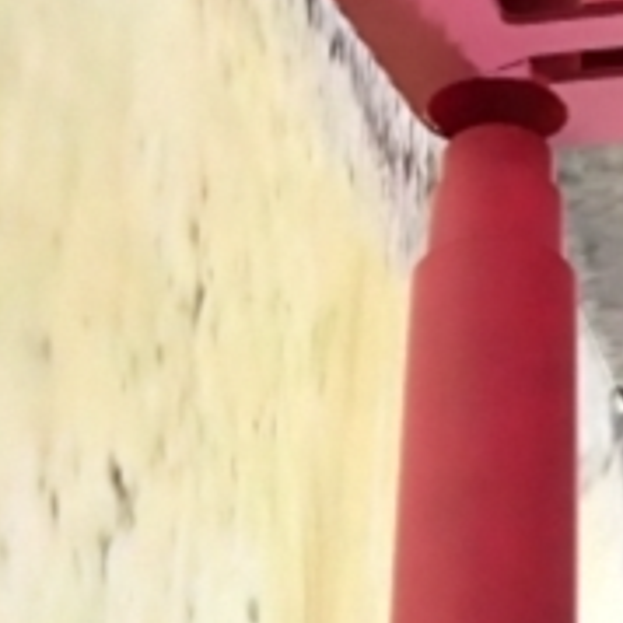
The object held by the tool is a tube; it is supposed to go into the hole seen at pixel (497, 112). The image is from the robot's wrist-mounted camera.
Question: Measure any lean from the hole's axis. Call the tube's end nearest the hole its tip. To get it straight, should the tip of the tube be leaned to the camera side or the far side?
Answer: Lean it 13° to the camera side.

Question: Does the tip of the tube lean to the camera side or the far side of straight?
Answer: It leans to the far side, by 13°.

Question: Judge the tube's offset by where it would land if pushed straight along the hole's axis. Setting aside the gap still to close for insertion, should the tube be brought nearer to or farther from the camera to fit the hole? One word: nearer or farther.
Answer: nearer

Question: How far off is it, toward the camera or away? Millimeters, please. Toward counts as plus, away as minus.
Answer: -11.0 mm
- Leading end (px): (498,162)
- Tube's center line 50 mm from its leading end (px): (489,434)
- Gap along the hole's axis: 2.8 mm
